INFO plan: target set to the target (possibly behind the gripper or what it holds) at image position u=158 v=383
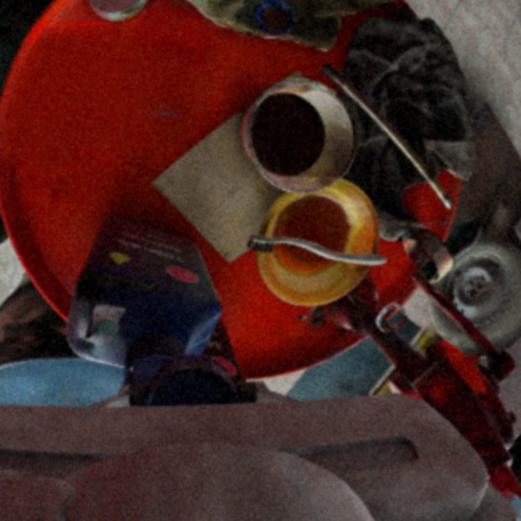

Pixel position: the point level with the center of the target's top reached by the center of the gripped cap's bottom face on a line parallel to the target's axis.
[188, 372]

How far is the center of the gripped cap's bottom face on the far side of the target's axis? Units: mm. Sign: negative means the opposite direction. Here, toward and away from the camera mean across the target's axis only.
-5.8

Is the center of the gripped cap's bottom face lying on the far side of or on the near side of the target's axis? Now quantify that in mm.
5.8 mm to the near side

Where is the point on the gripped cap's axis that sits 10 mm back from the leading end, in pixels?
[193, 403]

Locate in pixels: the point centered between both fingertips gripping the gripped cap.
[192, 395]

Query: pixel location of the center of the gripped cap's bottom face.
[193, 397]

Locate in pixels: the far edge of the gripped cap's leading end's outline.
[195, 437]

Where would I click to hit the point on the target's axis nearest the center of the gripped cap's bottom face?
[159, 408]

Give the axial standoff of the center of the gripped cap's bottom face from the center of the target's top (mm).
21.8

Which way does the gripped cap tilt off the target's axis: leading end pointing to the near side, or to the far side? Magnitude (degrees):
25 degrees to the far side
